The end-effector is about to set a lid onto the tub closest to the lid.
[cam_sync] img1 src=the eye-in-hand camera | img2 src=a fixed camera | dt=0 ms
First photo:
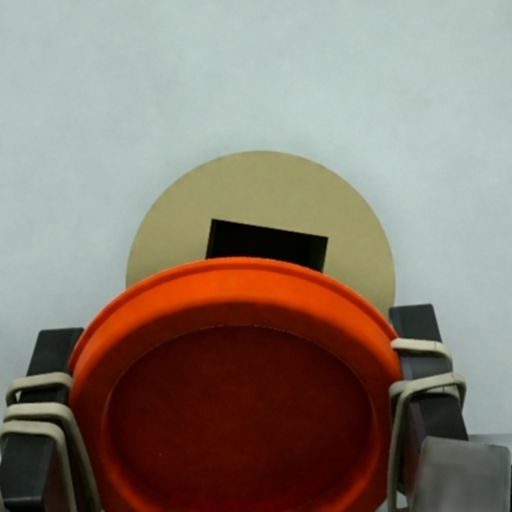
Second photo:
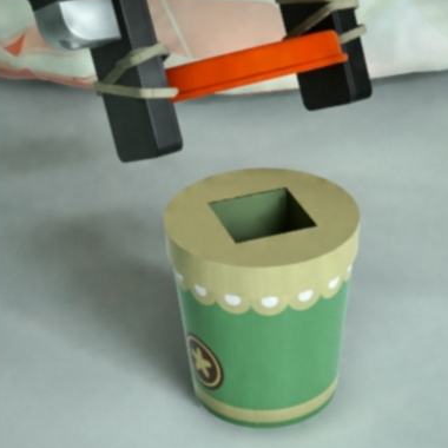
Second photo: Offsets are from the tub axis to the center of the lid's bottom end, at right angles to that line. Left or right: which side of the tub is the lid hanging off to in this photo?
left
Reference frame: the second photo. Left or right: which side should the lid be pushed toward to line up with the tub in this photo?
right
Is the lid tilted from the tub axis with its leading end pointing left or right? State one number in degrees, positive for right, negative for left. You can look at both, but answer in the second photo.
+12
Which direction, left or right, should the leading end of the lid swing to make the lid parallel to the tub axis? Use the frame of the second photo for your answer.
left
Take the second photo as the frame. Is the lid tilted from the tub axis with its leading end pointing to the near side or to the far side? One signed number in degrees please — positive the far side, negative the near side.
-24
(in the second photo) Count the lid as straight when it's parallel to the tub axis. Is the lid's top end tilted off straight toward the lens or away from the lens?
Away from the lens, 24 degrees.
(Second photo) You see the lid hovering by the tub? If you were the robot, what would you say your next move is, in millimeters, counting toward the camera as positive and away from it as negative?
+14.1 mm
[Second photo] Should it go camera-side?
Yes.
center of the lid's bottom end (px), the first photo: x=240, y=405
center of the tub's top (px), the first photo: x=260, y=285
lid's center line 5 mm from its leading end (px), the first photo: x=239, y=428
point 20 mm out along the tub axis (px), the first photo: x=261, y=301
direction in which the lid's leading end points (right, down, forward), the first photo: [-0.01, -0.45, 0.89]
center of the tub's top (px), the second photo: x=261, y=214
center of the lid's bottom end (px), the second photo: x=240, y=85
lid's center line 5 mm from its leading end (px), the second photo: x=235, y=64
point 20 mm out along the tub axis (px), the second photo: x=260, y=138
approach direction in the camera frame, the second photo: [0.02, 0.85, 0.52]
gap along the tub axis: 0.0270 m
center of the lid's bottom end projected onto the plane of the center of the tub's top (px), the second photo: x=243, y=185
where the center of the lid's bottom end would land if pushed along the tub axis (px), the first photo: x=242, y=369
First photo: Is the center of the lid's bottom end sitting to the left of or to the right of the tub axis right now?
left
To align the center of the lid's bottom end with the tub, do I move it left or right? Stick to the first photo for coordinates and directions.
right
